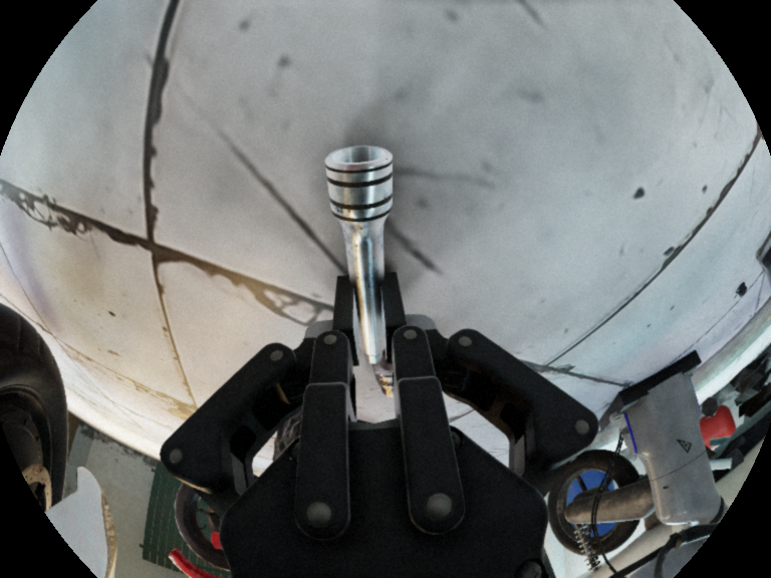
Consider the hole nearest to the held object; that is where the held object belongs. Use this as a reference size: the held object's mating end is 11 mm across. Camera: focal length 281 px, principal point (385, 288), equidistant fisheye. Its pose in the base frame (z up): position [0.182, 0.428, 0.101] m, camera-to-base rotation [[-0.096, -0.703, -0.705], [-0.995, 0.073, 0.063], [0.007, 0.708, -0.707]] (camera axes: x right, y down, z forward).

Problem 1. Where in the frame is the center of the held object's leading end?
(373, 356)
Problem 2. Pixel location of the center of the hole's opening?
(389, 361)
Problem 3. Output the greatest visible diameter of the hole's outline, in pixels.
20
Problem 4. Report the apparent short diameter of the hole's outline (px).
17
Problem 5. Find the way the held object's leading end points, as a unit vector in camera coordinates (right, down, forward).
[0.01, 0.71, 0.71]
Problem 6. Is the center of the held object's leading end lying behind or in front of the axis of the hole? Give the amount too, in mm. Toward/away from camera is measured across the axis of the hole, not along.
3.1 mm behind
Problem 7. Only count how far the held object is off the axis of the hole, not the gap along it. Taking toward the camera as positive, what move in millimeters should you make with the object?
3.1 mm
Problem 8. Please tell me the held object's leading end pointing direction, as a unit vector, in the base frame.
[-1.00, 0.08, 0.00]
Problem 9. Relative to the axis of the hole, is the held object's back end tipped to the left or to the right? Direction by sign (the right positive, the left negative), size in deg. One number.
5
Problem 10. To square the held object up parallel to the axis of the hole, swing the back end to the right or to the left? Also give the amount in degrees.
5° left
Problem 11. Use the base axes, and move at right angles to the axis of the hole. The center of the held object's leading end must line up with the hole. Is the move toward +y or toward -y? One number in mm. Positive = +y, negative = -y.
-9.1
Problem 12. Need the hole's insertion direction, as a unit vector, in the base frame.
[-1.00, 0.00, 0.00]
